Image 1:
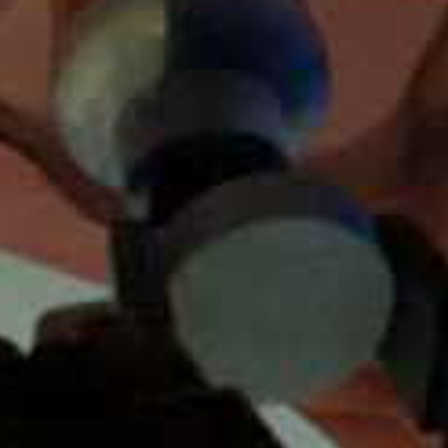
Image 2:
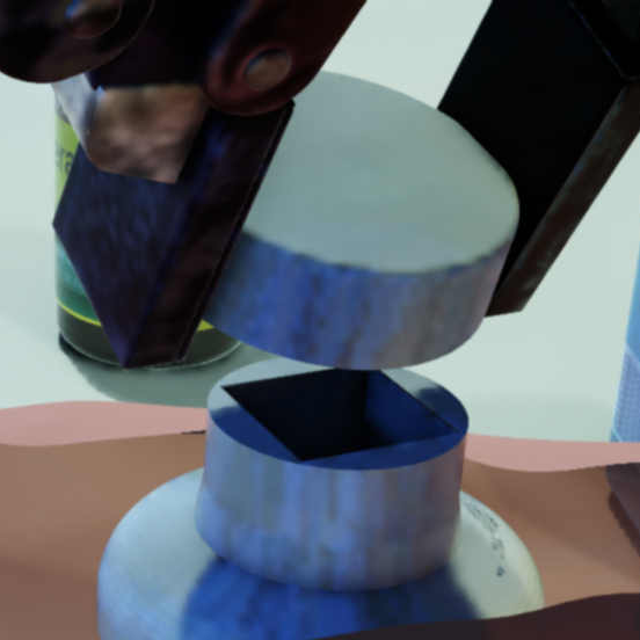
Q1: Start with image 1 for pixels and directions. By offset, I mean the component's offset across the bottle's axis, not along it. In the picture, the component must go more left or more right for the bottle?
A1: More left
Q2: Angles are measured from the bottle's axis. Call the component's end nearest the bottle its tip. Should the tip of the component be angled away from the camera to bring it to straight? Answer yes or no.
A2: no
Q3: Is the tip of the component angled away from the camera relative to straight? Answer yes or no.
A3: yes
